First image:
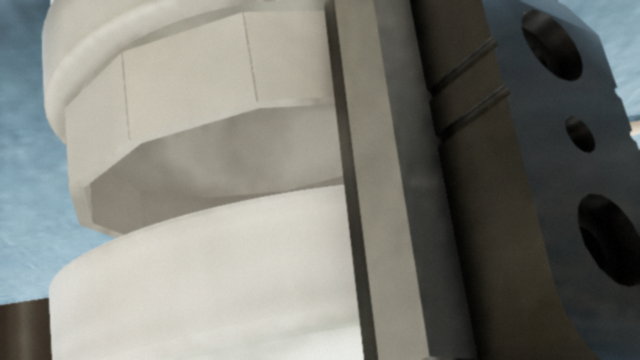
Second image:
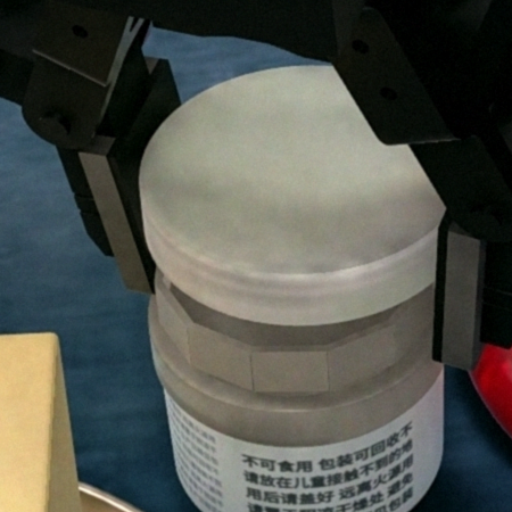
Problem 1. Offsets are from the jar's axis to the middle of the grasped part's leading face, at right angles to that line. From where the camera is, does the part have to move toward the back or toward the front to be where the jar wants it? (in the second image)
front
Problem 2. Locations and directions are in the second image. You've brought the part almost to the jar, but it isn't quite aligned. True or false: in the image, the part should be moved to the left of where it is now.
True
